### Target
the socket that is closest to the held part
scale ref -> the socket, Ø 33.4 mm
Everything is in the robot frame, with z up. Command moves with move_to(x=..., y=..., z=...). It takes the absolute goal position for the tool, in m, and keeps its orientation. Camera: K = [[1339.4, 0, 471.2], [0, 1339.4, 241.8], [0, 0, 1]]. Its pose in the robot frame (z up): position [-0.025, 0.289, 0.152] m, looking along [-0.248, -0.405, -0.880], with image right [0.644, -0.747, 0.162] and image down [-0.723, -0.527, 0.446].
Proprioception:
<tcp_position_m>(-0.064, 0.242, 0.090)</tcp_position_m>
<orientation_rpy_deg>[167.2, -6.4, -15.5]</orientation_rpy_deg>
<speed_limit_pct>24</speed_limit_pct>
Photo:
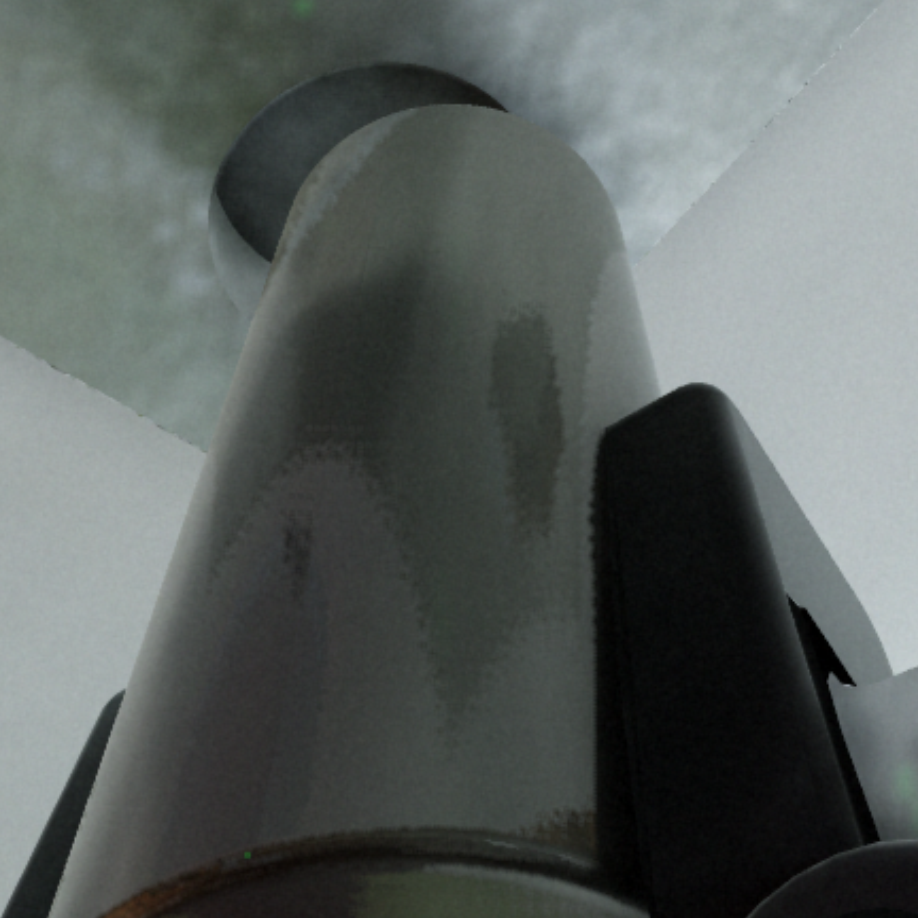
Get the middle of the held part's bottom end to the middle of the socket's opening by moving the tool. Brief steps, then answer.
Now at (-0.064, 0.242, 0.090)
Move by (-0.003, 0.005, -0.008)
x: -0.064 - 0.003 = -0.067
y: 0.242 + 0.005 = 0.247
z: 0.090 - 0.008 = 0.082
Final answer: move_to(x=-0.067, y=0.247, z=0.082)

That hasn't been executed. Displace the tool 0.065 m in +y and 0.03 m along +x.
move_to(x=-0.034, y=0.307, z=0.090)
